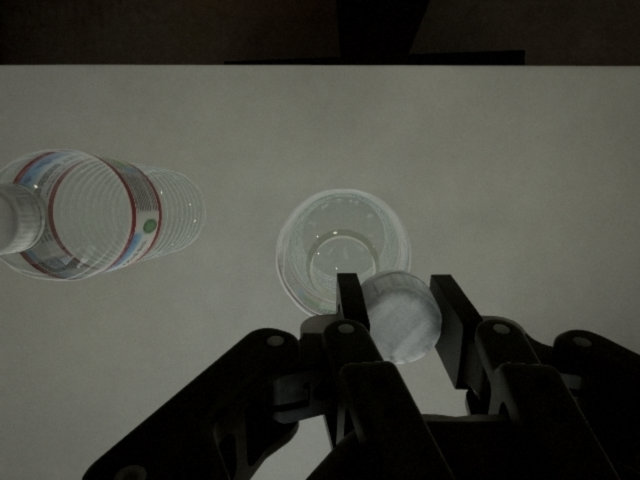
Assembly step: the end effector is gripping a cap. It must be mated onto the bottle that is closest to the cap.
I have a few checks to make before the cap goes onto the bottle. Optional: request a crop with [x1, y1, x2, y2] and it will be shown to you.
[190, 130, 490, 430]
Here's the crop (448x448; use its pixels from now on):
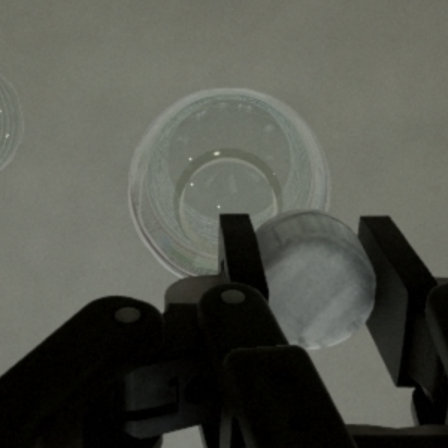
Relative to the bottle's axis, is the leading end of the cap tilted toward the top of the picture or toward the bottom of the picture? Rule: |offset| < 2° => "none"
Up
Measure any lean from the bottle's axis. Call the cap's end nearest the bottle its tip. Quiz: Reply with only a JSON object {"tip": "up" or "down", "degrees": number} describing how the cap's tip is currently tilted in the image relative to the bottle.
{"tip": "up", "degrees": 15}
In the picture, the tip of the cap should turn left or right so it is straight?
right
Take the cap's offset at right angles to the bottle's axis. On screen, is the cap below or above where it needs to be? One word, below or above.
below
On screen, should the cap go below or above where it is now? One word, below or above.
above
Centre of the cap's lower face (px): [302, 264]
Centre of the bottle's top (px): [228, 203]
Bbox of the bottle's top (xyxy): [173, 148, 283, 257]
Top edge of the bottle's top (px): [228, 147]
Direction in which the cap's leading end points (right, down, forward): [-0.02, -0.33, 0.94]
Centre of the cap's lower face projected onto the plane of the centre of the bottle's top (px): [293, 244]
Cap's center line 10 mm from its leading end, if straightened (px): [307, 274]
